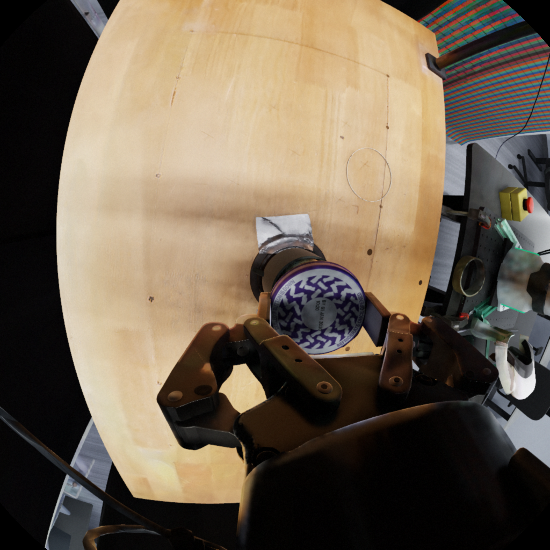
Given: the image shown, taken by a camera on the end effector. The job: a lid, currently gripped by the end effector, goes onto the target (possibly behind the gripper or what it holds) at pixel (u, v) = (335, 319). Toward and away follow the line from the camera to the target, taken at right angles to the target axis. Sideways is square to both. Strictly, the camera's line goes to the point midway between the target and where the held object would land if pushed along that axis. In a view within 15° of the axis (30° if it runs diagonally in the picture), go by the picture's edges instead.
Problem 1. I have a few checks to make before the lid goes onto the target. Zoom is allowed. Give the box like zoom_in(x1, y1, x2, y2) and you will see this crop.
zoom_in(170, 170, 400, 400)
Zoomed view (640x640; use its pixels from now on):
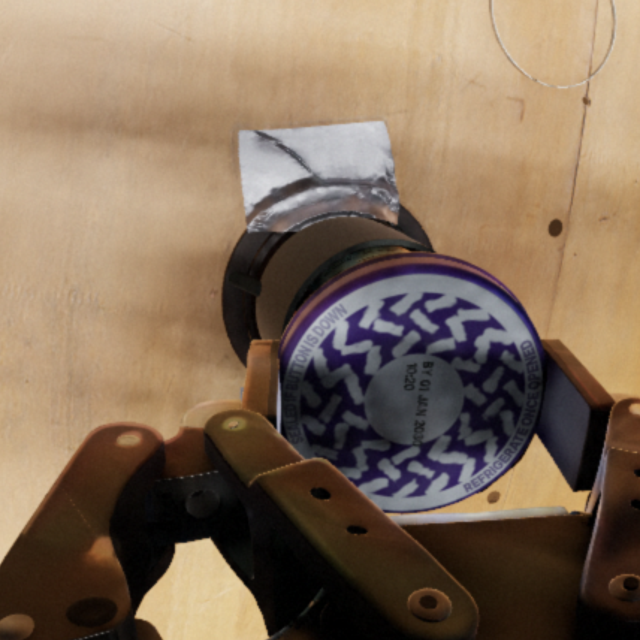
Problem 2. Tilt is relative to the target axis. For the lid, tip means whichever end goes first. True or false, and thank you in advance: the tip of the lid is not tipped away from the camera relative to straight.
False
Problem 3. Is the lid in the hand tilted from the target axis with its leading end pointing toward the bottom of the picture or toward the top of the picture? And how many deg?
12° up
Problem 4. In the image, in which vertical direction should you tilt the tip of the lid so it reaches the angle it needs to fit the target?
Down
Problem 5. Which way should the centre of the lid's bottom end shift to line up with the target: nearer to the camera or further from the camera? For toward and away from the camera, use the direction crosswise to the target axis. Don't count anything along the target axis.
further
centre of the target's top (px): (461, 415)
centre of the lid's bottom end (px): (409, 384)
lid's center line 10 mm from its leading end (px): (415, 403)
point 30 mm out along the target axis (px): (510, 461)
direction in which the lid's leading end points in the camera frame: [0.01, -0.31, 0.95]
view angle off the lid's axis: 27°
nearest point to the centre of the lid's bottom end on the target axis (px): (493, 445)
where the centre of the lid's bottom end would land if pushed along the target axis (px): (380, 356)
